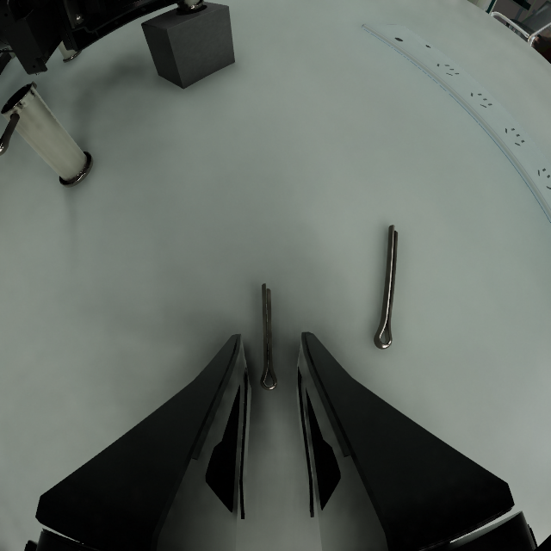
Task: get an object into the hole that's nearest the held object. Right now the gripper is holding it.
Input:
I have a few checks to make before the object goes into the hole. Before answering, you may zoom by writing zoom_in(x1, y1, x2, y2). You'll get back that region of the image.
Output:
zoom_in(150, 0, 250, 100)
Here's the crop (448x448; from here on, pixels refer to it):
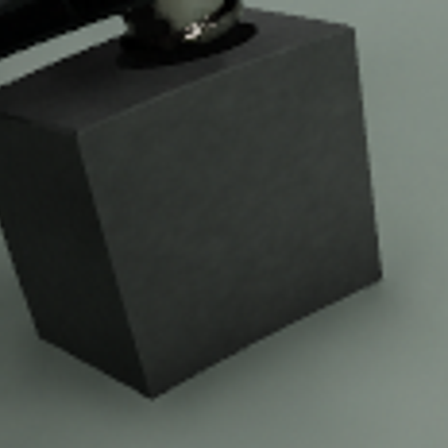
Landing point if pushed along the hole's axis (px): [188, 47]
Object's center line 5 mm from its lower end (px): [173, 5]
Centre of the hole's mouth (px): [185, 43]
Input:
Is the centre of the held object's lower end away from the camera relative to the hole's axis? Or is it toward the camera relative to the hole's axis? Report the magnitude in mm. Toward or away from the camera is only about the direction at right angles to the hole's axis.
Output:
Hard to tell from this view: somewhere between 10 mm toward and 0 mm. I'd look again from closer, or from another side.
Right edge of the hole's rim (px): [257, 28]
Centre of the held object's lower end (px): [184, 31]
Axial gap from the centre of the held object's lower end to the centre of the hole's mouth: 3 mm
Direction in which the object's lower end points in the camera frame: [0.14, 0.13, 0.98]
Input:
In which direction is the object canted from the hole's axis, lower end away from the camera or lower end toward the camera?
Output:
Away
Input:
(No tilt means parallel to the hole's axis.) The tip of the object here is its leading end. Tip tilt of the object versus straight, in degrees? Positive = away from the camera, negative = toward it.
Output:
+6.6°
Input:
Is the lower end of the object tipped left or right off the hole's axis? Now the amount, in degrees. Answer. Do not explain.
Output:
10.6° right
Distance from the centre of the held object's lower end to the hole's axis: 2 mm
